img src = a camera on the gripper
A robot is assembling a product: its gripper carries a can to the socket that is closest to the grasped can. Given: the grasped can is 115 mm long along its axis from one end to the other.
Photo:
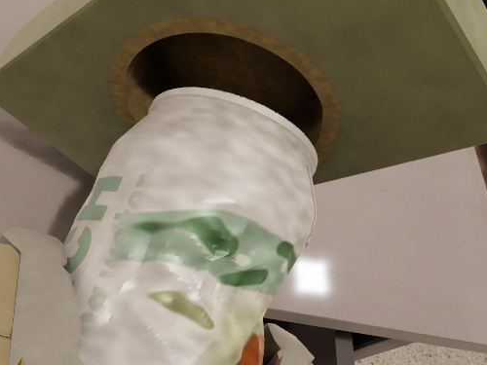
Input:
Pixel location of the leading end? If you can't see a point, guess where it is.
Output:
(232, 138)
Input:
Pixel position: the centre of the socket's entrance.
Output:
(221, 114)
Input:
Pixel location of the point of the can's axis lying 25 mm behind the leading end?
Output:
(204, 210)
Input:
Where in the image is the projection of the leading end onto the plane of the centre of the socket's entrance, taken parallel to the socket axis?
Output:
(237, 119)
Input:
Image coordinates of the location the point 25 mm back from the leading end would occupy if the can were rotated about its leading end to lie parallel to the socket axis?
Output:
(212, 204)
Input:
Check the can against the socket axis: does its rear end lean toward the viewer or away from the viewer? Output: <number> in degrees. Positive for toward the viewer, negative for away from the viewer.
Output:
-13
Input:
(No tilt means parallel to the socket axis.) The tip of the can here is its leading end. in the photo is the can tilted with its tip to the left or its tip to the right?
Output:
right
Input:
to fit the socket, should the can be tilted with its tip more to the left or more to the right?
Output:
left
